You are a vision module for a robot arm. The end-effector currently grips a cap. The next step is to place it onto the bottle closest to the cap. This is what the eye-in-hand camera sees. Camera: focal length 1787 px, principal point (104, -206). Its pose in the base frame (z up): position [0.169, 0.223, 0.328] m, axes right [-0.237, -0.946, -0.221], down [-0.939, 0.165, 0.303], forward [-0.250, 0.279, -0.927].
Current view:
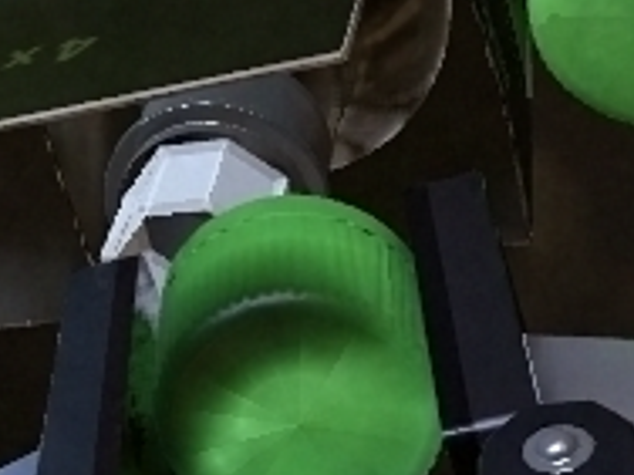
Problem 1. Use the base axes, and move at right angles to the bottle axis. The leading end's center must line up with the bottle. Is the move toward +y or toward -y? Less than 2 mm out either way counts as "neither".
+y

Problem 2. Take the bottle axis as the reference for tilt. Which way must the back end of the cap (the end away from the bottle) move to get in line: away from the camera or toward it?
Away from the camera

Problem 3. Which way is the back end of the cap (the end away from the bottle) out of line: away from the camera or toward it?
Toward it

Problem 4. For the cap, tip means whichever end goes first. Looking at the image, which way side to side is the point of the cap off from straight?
Left

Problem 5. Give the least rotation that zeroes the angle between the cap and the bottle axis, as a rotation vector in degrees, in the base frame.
[-8, 1, 0]

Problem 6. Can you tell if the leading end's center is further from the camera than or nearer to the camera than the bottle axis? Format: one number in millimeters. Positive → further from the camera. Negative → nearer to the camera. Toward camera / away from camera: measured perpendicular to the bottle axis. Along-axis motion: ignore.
-11.8

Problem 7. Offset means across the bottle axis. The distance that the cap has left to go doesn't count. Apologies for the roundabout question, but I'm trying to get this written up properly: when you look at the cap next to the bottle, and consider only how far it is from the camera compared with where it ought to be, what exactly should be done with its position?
Move it farther from the camera

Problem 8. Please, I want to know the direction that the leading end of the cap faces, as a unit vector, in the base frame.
[0.01, 0.14, -0.99]

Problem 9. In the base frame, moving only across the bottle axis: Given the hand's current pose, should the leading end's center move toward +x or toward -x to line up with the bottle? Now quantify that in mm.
-x, 6.1 mm

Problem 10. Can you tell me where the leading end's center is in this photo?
(295, 313)

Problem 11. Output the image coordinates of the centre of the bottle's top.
(193, 280)

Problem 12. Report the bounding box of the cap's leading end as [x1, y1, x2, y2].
[160, 193, 430, 428]

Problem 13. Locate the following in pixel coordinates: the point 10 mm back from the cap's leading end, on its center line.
(297, 376)

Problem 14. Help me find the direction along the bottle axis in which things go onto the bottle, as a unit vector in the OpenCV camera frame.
[0.22, -0.30, 0.93]

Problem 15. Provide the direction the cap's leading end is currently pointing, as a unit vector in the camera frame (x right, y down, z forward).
[0.08, -0.29, 0.95]

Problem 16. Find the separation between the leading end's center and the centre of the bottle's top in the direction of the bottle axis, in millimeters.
17.5 mm

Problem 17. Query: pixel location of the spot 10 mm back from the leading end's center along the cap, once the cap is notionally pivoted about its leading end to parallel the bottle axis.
(281, 377)

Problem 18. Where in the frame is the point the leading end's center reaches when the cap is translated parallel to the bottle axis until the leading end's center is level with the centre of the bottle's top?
(315, 217)
